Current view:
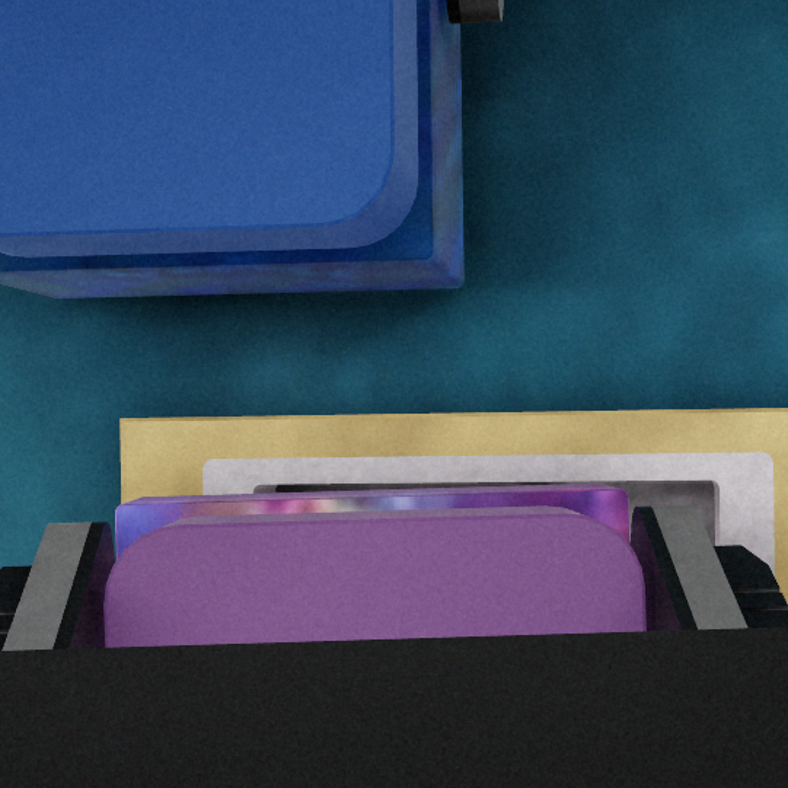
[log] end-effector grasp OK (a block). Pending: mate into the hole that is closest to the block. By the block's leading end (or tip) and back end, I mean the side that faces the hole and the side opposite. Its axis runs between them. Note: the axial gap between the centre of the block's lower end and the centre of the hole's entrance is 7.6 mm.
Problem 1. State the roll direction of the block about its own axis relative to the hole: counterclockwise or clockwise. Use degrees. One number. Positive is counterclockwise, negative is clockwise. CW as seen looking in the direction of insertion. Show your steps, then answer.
Across its leading end, its midline runs from (137, 616) to (610, 601)
Matched to the hole, that would run from (137, 612) to (610, 605)
So it's rolled about 1° counterclockwise
So: 1

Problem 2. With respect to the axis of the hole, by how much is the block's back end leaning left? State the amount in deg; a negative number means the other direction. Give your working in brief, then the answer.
Leading end at (374, 609)
30 mm back along its center line: (375, 635)
If it were straight, that would be at (334, 634)
The difference has a component of 40.9 px right
At about 8.71 px/mm, that's 40.9 / 8.71 = 4.7 mm
Its back end leans asin(4.7 / 30) = 9° that way, so its leading end points left
So: -9

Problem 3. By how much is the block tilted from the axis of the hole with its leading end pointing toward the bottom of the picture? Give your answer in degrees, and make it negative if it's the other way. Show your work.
Leading end at (374, 609)
30 mm back along its center line: (375, 635)
If it were straight, that would be at (334, 634)
The difference has a component of 1.4 px toward the bottom of the picture
At about 8.8 px/mm, that's 1.4 / 8.8 = 0.2 mm
Its back end leans asin(0.2 / 30) = 0° that way
So: 0
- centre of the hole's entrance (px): (482, 602)
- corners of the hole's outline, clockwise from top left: (251, 484), (720, 479), (722, 724), (255, 719)
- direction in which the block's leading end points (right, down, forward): [-0.01, -0.03, 1.00]
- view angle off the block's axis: 6°
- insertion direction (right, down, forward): [0.14, -0.02, 0.99]
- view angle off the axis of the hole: 7°
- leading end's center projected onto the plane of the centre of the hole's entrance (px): (383, 603)
